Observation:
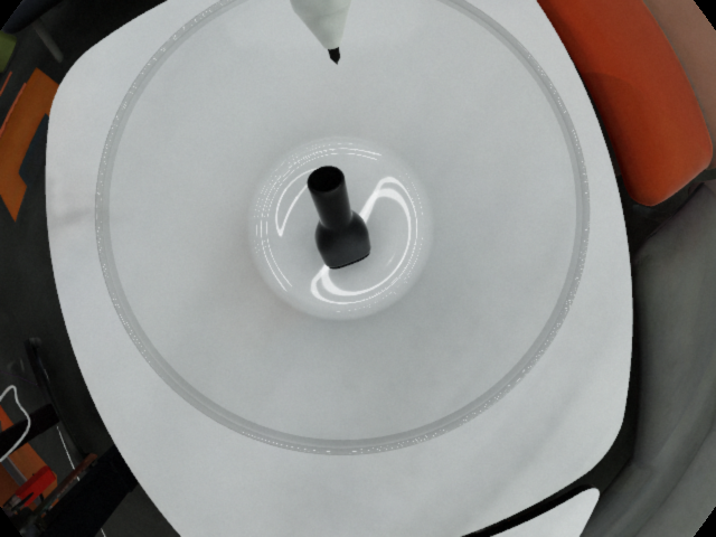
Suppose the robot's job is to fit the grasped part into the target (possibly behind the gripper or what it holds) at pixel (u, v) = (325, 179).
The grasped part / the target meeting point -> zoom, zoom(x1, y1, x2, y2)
zoom(130, 0, 470, 340)
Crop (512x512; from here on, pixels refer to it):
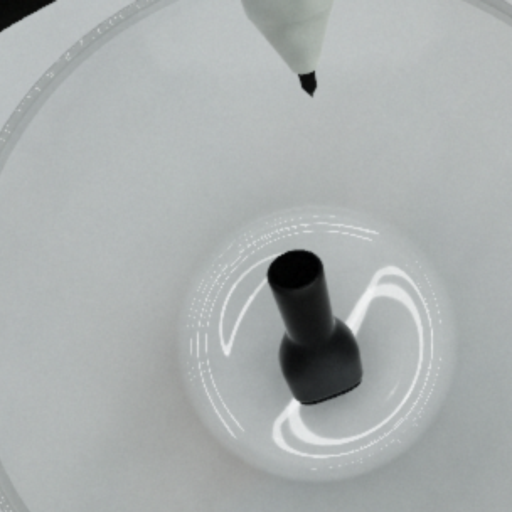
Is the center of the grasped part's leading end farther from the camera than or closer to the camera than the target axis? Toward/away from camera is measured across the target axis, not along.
closer
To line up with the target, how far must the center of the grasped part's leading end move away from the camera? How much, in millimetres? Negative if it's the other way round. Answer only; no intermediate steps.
3.6
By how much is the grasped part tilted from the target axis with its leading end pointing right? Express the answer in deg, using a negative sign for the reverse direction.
3
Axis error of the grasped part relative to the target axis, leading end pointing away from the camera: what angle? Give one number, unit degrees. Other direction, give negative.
14
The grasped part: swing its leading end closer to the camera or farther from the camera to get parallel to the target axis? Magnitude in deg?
14 degrees closer
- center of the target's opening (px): (294, 269)
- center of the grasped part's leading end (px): (312, 97)
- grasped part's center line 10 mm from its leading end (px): (296, 32)
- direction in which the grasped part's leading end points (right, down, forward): [0.10, 0.15, 0.98]
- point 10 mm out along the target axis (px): (282, 229)
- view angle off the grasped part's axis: 49 degrees
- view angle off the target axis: 43 degrees
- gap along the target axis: 33.8 mm
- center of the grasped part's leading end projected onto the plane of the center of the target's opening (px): (342, 273)
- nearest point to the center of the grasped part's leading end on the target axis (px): (244, 101)
